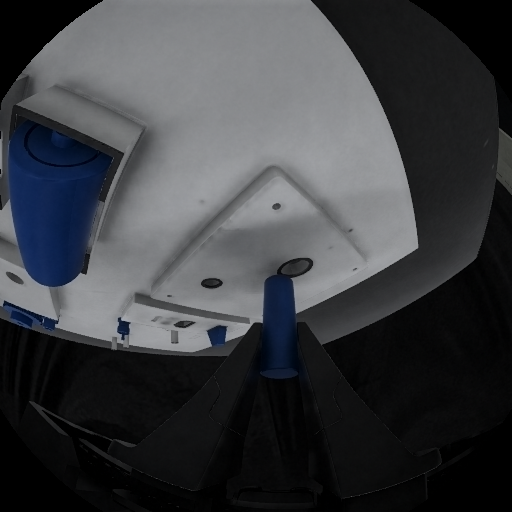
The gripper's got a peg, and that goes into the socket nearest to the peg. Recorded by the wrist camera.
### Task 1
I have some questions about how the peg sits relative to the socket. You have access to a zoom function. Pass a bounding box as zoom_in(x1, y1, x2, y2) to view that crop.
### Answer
zoom_in(220, 240, 370, 390)
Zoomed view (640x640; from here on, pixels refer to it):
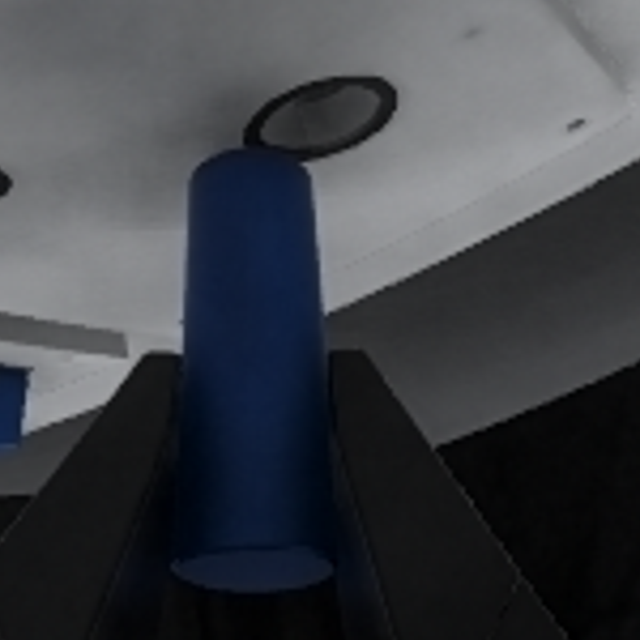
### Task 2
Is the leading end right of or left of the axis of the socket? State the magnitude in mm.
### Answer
left, 11.4 mm
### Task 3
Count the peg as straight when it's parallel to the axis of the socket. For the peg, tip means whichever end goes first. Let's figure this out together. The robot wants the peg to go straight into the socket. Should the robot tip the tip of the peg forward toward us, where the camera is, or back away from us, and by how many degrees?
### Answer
Forward toward us, 17 degrees.
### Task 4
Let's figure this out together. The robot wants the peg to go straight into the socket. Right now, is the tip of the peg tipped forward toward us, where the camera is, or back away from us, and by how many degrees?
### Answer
Back away from us, 17 degrees.
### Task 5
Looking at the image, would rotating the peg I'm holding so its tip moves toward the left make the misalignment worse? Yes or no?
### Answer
No
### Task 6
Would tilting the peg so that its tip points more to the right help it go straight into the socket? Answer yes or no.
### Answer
no
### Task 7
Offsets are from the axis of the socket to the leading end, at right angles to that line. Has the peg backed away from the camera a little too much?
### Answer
No
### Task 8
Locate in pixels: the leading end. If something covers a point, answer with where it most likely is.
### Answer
(250, 186)
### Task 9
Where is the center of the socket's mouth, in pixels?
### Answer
(322, 121)
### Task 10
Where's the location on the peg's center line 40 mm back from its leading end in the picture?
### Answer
(253, 481)
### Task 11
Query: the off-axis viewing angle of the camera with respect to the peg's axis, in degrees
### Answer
49°
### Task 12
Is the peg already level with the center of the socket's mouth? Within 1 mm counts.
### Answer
no
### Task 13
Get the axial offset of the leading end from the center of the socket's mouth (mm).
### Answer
8.4 mm
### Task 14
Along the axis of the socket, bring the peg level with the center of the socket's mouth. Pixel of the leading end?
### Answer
(236, 130)
